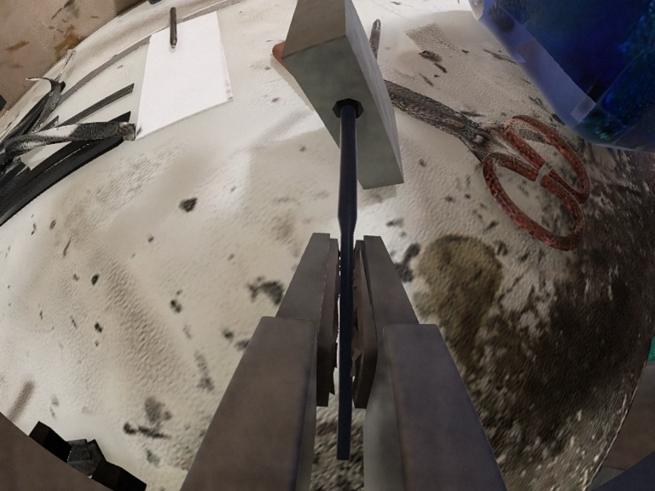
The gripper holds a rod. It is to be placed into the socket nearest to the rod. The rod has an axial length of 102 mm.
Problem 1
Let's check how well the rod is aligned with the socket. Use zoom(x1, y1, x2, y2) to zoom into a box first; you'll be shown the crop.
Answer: zoom(270, 70, 380, 180)
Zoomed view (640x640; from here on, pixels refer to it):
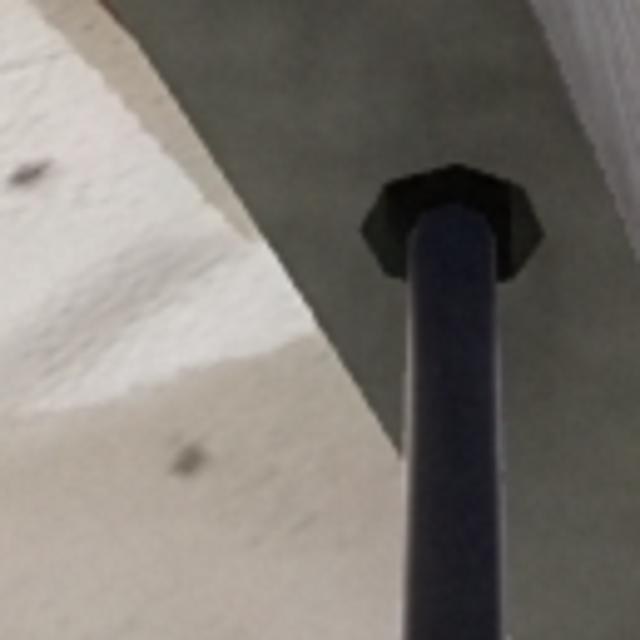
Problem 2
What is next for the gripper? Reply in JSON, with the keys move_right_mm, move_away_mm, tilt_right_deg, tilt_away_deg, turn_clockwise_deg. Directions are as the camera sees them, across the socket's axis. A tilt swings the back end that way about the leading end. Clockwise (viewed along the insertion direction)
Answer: {"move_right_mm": 0.0, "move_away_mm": 1.7, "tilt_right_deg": 0, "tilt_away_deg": 7, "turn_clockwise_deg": 0}
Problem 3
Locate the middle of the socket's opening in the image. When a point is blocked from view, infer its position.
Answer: (452, 231)
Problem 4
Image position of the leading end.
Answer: (452, 237)
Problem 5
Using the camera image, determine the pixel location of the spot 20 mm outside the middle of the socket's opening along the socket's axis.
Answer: (456, 471)
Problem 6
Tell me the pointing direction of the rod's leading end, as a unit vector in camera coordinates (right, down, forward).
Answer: [0.04, -0.88, 0.48]
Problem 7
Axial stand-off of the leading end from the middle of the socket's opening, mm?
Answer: 2.4 mm
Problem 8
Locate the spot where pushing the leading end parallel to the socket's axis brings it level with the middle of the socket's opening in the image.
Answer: (451, 211)
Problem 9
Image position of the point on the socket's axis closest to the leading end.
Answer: (452, 257)
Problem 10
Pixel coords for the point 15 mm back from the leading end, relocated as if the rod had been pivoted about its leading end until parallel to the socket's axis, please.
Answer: (455, 417)
